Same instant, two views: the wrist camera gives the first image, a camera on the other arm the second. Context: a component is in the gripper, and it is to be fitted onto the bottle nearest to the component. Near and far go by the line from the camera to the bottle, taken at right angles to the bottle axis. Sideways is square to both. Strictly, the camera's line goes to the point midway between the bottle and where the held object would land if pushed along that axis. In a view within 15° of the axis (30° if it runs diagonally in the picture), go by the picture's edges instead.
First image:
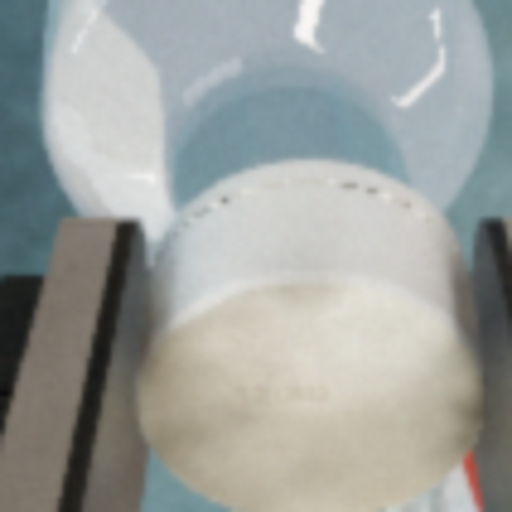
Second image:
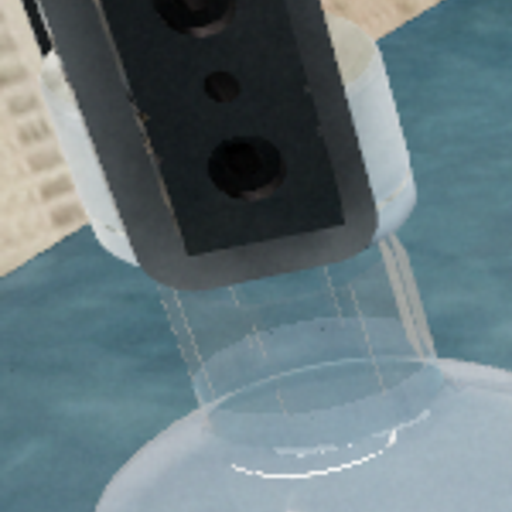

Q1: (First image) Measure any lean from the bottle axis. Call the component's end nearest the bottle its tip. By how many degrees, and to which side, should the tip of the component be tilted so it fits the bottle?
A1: 7° to the left
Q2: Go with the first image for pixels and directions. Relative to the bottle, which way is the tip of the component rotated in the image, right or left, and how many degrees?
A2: Right, 7 degrees
